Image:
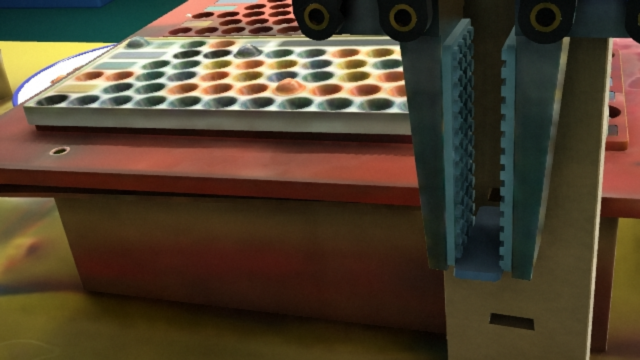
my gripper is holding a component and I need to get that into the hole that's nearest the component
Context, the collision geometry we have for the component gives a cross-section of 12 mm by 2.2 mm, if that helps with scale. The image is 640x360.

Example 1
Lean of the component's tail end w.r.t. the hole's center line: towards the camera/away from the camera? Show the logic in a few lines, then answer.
If it were straight, the component would be seen about 33° from end-on
It's seen about 31° from end-on
Its tail end leans 33 - 31 = 2° towards the camera, so its leading end points away from the camera
Final answer: Towards
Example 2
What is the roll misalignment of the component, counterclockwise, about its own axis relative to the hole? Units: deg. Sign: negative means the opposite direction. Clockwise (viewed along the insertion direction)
3
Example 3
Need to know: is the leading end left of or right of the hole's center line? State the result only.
Left
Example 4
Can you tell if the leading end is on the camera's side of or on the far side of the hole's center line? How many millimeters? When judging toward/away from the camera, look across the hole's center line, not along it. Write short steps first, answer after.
Leading end at x=500, y=209, hole at x=512, y=196
Gap along the axis ≈ 4.7 mm
Pushed straight in, it lands at x=502, y=201
Its miss has a component of 7.4 px away from the camera
Scale that way ≈ 2.91 px/mm
Offset = 7.4 / 2.91 = 2.5 mm
Final answer: 2.5 mm to the far side
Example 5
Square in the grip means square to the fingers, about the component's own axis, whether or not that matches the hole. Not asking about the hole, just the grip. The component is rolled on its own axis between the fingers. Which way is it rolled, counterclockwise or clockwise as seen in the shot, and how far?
Counterclockwise, 3°
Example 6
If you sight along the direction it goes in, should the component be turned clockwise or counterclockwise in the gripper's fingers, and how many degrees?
Clockwise, 3 degrees
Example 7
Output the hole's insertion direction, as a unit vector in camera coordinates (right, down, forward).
[0.36, -0.48, 0.80]
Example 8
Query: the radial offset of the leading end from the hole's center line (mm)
3.4
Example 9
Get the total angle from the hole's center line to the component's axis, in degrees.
2
